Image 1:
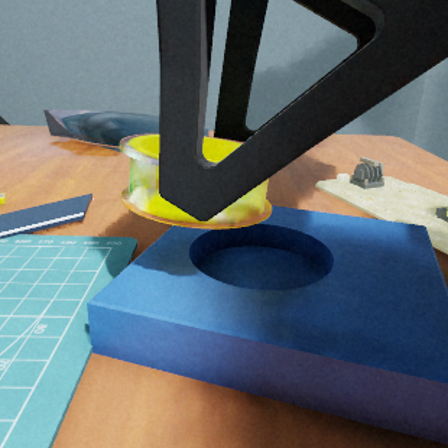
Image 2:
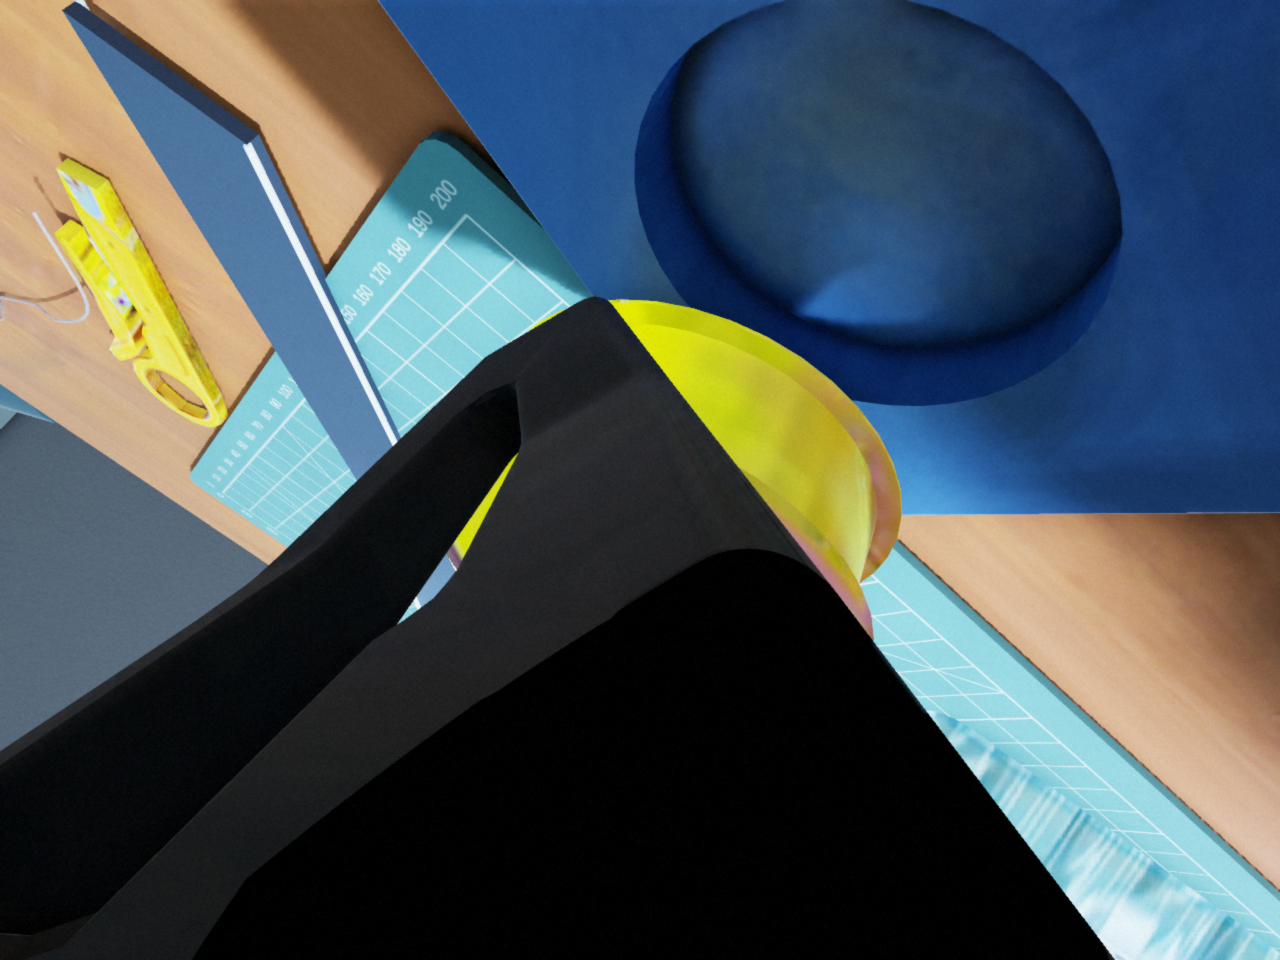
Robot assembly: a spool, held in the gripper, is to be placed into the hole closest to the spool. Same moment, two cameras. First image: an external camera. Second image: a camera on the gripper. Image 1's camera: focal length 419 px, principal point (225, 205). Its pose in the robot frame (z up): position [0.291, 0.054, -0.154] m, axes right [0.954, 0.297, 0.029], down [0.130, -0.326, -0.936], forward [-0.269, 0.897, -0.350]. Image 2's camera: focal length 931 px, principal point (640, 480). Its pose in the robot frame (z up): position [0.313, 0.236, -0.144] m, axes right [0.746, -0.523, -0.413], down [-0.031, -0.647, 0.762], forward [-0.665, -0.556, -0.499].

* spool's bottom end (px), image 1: (197, 199)
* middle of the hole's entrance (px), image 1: (260, 251)
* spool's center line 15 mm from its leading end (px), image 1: (202, 154)
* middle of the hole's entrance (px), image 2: (853, 237)
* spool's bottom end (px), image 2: (688, 471)
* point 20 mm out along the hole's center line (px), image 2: (790, 371)
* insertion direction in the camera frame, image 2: [0.41, -0.76, 0.50]
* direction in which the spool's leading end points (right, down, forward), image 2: [0.38, -0.72, 0.57]
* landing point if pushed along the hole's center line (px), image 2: (753, 345)
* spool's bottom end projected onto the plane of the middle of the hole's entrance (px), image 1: (197, 257)
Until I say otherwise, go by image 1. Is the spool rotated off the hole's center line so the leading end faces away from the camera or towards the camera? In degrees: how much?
towards, 2°
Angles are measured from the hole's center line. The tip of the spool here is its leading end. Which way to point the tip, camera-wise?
Away from the camera.
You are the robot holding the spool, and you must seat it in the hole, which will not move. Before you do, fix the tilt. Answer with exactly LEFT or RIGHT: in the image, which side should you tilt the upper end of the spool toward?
LEFT
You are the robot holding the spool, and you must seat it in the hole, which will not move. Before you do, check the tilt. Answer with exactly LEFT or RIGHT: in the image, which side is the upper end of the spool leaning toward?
RIGHT
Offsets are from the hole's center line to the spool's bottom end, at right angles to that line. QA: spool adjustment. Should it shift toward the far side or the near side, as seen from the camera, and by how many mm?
Far side, 6 mm
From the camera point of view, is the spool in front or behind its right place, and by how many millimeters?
In front, 6 mm
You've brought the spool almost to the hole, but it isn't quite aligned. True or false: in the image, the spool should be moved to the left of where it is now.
False
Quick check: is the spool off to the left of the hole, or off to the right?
It's off to the left.
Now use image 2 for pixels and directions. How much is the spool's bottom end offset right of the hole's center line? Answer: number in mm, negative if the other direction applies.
-5
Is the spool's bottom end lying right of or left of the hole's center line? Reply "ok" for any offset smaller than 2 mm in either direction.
left
